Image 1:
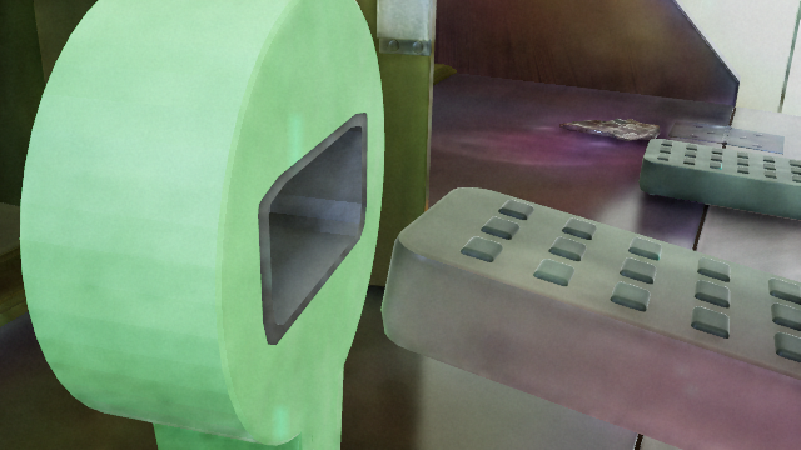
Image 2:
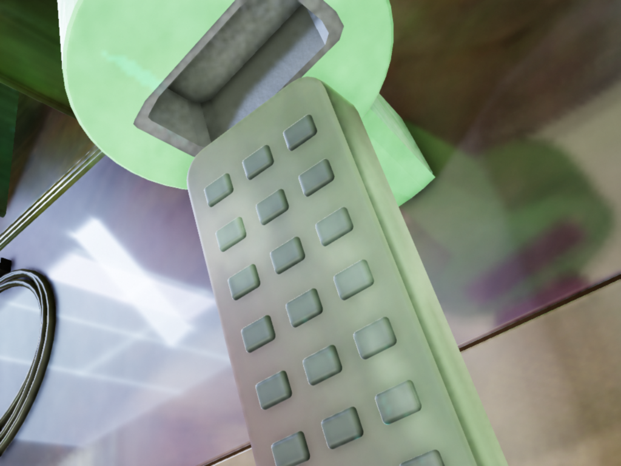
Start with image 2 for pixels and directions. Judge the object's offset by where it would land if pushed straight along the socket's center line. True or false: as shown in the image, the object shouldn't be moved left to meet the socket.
False

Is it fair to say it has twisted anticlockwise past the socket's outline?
No

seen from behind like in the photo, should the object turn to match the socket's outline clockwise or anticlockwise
anticlockwise

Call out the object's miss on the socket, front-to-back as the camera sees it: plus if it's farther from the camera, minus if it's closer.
+4.1 mm

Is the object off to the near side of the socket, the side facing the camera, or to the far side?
far

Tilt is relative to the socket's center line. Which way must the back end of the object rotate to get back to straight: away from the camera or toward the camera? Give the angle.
Toward the camera, 10°
